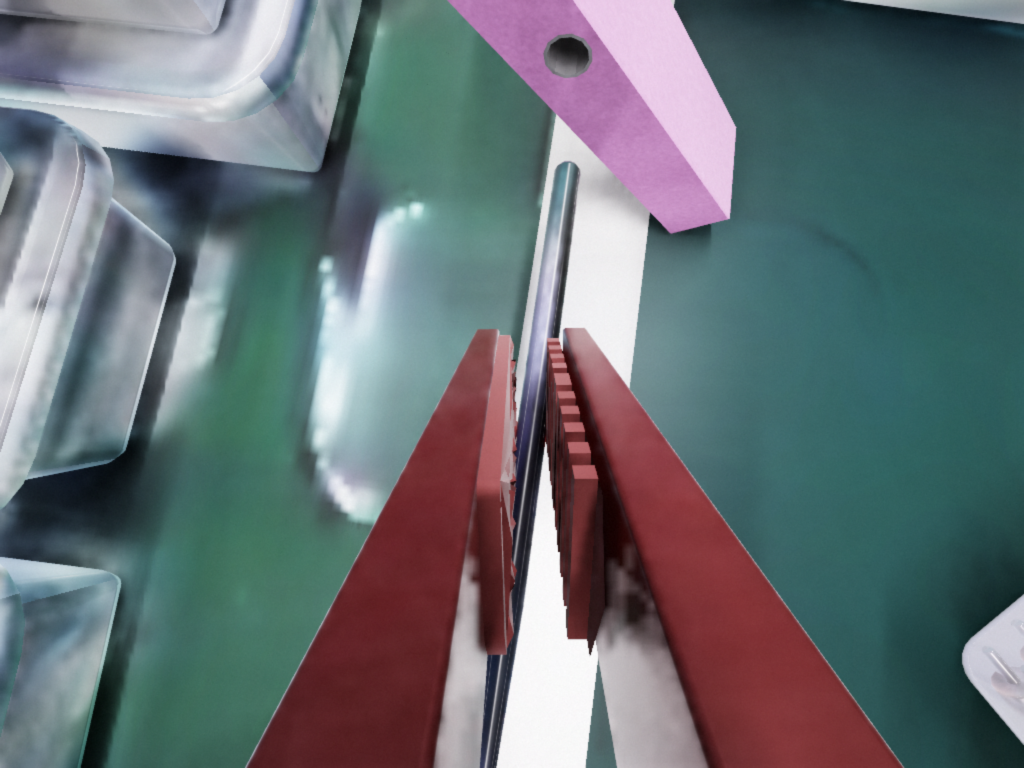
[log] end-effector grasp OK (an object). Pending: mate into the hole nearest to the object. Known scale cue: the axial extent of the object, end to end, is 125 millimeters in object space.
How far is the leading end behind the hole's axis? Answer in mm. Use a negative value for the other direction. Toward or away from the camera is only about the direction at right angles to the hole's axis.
3.6
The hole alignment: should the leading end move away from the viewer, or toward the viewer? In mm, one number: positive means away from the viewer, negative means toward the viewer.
-3.6
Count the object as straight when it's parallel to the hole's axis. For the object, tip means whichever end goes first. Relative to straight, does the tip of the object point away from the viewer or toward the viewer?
away
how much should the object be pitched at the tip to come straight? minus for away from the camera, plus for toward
+4°
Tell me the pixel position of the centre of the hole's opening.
[567, 57]
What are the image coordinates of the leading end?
[568, 167]
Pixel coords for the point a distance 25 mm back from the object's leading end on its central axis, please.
[553, 272]
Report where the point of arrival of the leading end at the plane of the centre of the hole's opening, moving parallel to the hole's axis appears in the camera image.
[580, 72]
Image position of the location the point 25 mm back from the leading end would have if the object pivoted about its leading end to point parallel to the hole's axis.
[553, 276]
